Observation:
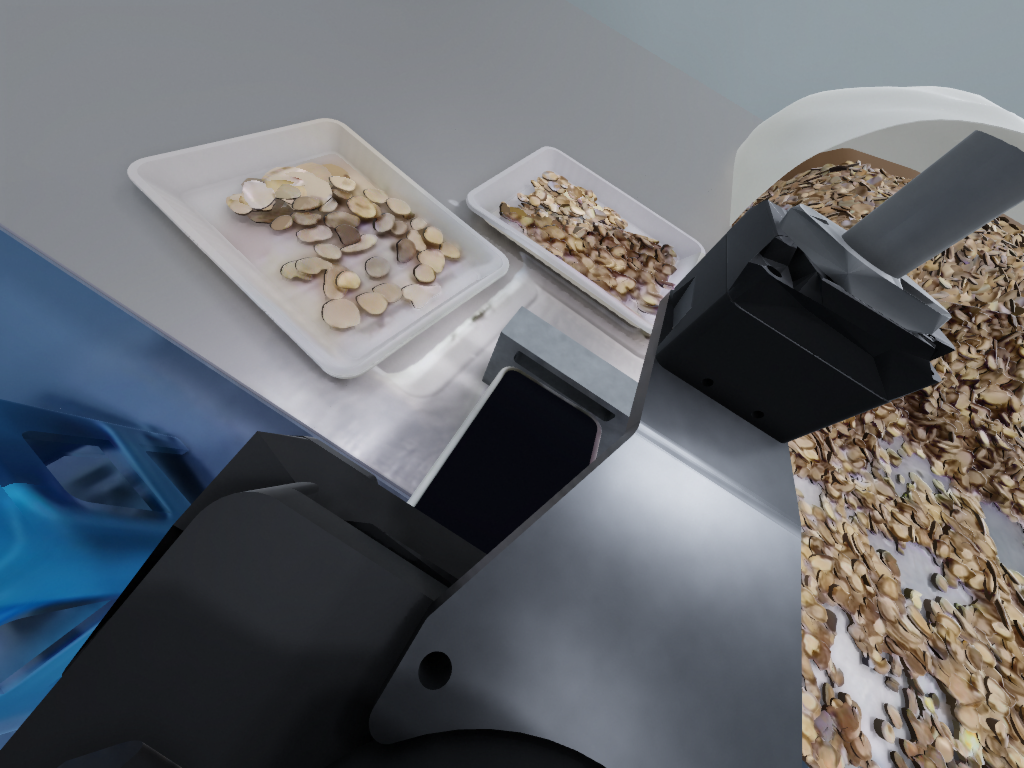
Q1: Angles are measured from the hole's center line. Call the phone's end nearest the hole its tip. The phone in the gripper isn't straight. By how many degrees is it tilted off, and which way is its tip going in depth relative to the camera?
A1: 17°, tip away from the camera
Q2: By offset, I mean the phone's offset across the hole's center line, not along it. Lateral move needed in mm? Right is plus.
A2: 3 mm
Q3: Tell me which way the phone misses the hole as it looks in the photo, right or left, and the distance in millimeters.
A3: Left, 3 millimeters
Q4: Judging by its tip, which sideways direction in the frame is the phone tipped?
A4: Left
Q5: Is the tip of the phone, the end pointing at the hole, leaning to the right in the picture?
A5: No
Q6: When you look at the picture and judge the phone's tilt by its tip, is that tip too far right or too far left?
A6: The tip is too far left.
